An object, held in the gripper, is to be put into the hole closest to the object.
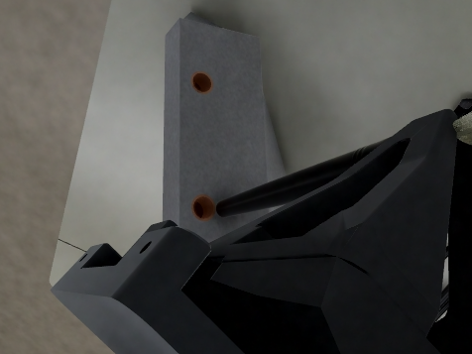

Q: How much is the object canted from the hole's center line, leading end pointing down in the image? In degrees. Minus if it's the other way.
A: -1
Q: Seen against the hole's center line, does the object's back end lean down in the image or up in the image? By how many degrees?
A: Down, 1°
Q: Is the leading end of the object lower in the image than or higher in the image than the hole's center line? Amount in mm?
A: Lower, 4.3 mm
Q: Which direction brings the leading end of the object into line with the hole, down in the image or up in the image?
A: Up
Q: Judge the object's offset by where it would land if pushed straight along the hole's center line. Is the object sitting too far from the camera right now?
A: Yes
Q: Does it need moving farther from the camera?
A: No.
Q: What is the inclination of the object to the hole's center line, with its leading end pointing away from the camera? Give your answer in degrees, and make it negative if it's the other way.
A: 1
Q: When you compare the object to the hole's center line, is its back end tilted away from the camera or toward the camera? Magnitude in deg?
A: Toward, 1°
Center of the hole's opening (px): (203, 207)
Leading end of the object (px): (222, 209)
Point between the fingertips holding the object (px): (448, 133)
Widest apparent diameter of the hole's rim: 22 px
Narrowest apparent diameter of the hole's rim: 20 px
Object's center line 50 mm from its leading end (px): (271, 194)
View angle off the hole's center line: 27°
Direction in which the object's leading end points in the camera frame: [-0.45, 0.28, 0.84]
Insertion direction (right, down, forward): [-0.47, 0.30, 0.83]
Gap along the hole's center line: 1.5 mm
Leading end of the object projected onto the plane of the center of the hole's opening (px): (221, 209)
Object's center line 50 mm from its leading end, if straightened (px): (273, 192)
